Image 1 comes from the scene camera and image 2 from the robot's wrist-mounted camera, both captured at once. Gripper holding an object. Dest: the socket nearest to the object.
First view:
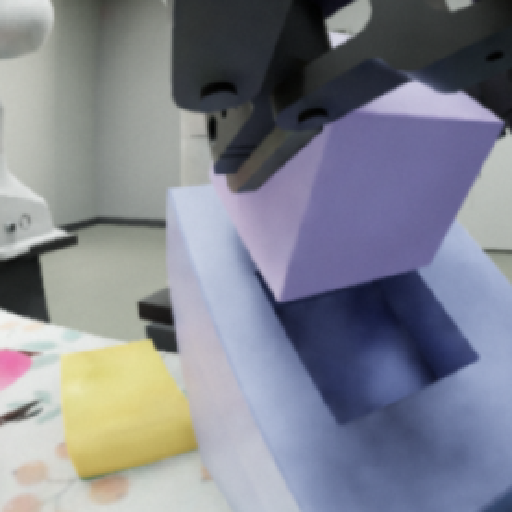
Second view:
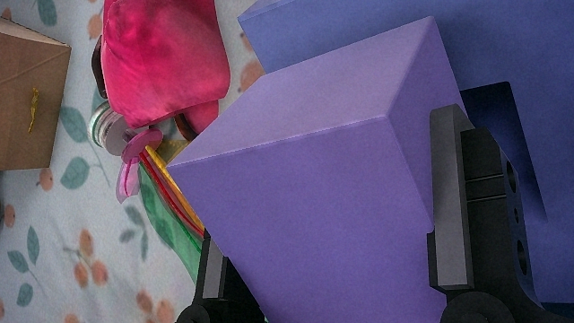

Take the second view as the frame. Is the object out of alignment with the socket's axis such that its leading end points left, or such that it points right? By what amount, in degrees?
left, 1°
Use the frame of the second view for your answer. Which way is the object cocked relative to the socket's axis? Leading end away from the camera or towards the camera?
away
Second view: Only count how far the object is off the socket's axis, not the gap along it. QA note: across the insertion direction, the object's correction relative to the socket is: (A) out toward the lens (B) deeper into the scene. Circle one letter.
B
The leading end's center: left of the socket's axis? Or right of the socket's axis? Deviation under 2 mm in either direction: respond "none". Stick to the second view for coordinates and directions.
left
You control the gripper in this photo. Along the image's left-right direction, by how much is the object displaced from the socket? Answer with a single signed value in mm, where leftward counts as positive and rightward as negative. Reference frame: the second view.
+22.7 mm
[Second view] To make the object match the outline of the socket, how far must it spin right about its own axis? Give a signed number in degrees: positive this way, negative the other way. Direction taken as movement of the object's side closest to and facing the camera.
1
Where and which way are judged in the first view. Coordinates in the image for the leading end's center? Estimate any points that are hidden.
(318, 222)
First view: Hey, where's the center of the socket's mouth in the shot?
(370, 318)
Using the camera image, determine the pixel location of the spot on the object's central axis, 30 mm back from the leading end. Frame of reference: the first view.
(348, 134)
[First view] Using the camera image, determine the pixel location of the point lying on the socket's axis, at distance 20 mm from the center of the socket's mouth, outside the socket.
(392, 275)
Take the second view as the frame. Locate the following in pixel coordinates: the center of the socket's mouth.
(440, 170)
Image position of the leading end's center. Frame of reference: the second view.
(373, 130)
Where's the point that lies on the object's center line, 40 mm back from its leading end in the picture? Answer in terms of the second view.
(328, 217)
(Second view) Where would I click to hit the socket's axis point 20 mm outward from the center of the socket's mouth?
(427, 211)
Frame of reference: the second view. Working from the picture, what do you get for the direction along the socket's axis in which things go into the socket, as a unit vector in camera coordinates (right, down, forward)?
[0.40, -0.60, 0.69]
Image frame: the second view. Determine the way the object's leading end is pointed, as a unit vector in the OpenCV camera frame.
[0.38, -0.54, 0.75]
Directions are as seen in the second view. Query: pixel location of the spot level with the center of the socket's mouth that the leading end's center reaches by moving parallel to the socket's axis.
(387, 103)
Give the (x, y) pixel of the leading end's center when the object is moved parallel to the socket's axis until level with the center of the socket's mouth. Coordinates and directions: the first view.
(307, 256)
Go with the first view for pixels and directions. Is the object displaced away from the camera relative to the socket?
Yes
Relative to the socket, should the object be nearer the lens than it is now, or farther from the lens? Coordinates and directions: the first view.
Nearer
